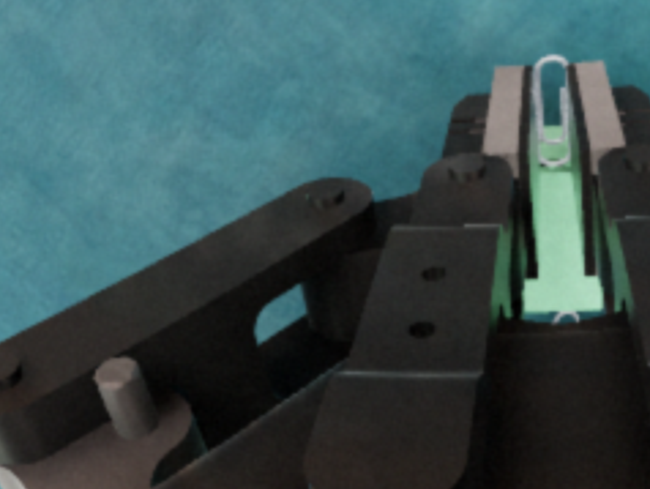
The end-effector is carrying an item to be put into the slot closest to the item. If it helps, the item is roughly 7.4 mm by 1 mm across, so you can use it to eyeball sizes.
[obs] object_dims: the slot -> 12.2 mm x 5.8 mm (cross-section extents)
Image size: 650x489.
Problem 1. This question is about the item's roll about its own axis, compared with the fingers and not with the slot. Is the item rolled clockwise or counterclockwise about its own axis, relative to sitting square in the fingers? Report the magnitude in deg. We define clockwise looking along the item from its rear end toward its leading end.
Can't tell exactly from this view: somewhere between 26.0 deg clockwise and 8.0 deg counterclockwise. I'd look again from closer, or from another side.
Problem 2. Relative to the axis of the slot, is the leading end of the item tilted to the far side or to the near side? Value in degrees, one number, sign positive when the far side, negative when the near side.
+31.9
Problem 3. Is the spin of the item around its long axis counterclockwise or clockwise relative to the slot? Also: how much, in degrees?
Hard to tell from this view: probably between 24.0 deg clockwise and 10.0 deg counterclockwise. A closer look or another angle would help.
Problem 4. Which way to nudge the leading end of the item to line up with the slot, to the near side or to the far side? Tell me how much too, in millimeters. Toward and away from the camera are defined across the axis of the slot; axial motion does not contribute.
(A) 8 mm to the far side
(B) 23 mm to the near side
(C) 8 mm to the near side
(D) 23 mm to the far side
A
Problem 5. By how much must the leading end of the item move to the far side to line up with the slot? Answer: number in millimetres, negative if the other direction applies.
+8
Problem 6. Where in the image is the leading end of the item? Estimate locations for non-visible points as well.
(555, 165)
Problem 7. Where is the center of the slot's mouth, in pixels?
(563, 162)
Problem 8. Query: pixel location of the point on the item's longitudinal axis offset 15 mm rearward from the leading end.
(551, 110)
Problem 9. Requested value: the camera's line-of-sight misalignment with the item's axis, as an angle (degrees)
42.7
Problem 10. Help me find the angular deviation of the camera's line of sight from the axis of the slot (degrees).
74.7
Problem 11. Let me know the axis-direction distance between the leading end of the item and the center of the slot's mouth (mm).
2
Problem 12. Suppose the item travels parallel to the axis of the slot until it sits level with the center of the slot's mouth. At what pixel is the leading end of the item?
(555, 174)
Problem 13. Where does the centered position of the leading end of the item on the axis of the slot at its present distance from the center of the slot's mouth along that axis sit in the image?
(563, 153)
